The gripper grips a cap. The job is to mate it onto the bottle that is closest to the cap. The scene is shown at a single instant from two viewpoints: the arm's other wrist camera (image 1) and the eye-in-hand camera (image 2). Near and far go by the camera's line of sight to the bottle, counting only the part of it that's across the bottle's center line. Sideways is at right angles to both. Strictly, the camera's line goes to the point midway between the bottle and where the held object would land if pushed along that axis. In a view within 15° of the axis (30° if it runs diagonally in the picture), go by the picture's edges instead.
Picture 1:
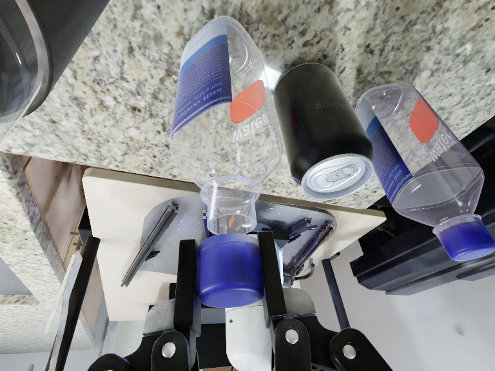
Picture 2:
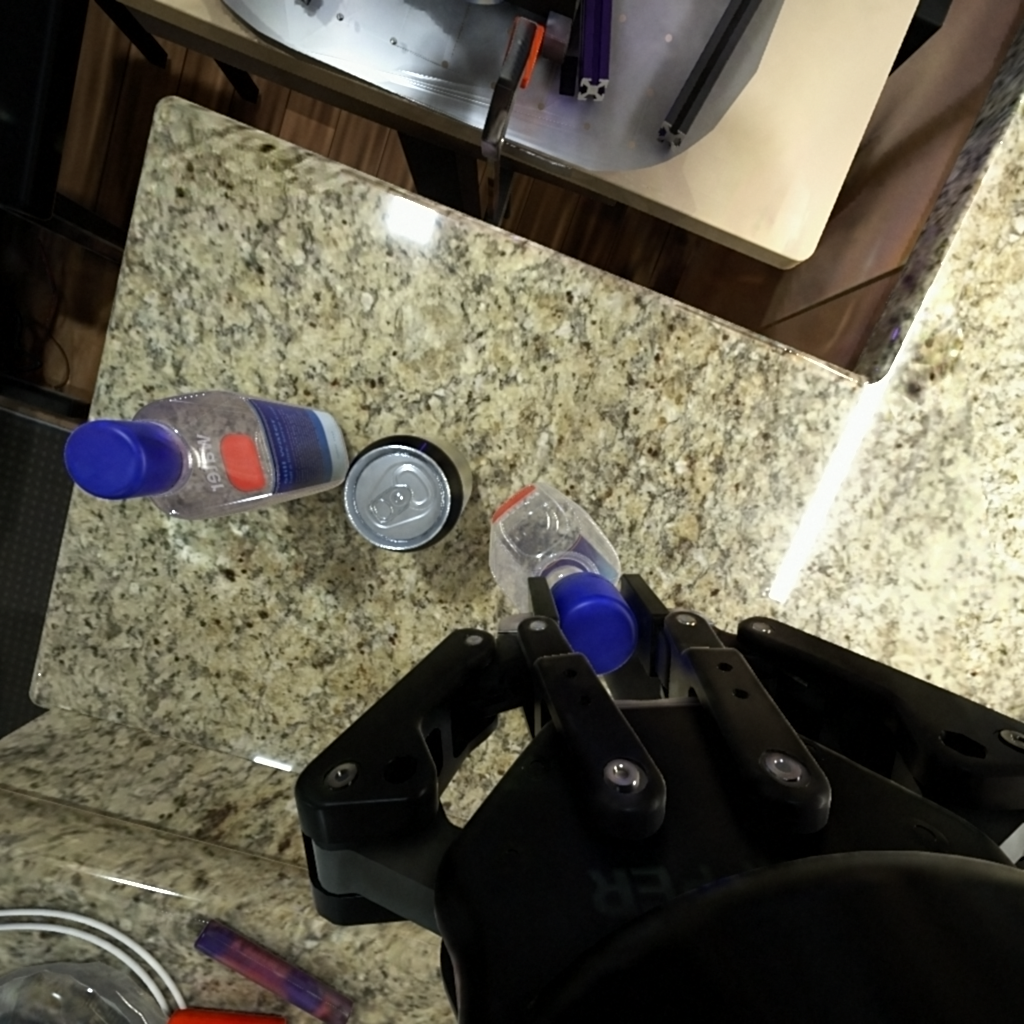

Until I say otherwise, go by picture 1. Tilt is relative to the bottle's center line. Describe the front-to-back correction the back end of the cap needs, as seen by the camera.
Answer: Leaning away from the camera
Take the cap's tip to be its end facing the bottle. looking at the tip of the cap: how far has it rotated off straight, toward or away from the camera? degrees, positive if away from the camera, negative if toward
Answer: +4°
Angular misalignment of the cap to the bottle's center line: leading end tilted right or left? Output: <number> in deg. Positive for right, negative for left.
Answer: 1
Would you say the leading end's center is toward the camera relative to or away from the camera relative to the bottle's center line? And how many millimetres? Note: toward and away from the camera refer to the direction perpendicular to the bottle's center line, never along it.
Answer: 1 mm away
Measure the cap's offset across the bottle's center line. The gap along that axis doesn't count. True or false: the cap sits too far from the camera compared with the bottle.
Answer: True
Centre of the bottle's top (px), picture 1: (232, 225)
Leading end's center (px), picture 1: (230, 248)
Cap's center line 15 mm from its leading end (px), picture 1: (231, 279)
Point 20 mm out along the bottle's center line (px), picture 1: (234, 264)
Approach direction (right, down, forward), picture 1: [-0.08, -0.80, 0.60]
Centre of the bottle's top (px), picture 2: (572, 601)
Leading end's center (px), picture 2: (582, 608)
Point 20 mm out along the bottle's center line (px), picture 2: (582, 620)
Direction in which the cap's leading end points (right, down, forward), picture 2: [-0.05, -0.22, 0.97]
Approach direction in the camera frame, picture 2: [-0.04, -0.15, 0.99]
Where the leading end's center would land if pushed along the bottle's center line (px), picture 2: (576, 597)
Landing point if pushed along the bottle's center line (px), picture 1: (229, 226)
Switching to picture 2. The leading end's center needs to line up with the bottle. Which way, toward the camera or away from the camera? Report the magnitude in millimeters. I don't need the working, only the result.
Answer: 1 mm away
